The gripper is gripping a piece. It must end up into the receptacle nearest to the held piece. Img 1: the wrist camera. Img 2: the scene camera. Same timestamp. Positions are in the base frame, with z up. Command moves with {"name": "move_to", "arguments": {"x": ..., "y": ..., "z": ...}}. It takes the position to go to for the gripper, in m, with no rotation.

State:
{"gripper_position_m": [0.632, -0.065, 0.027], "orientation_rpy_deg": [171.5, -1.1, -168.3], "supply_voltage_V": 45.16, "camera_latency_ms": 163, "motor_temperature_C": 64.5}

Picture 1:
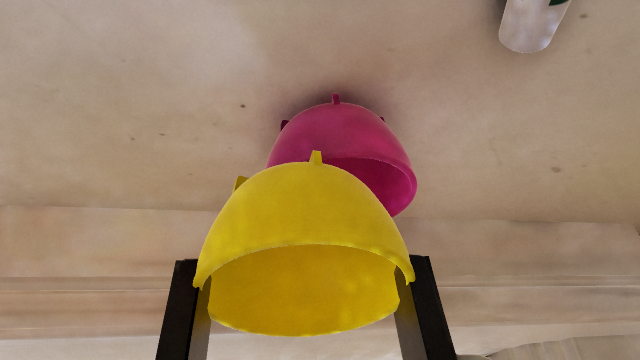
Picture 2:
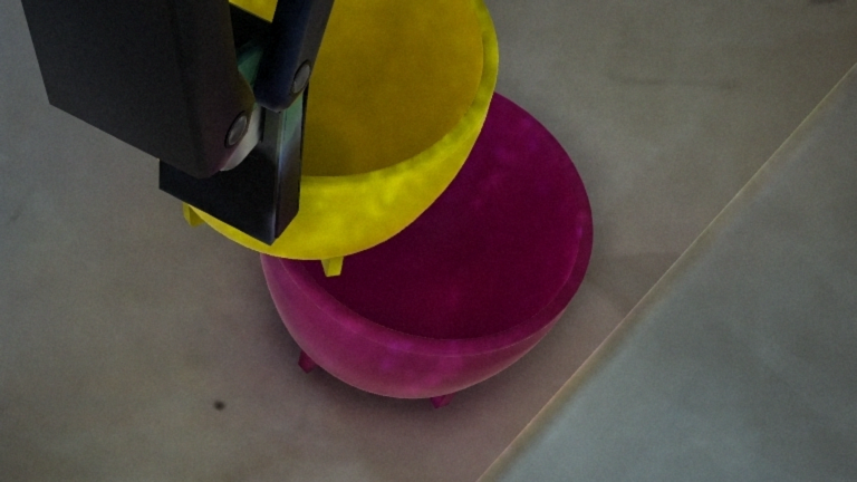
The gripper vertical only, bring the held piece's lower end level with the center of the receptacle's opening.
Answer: {"name": "move_to", "arguments": {"x": 0.632, "y": -0.065, "z": 0.017}}
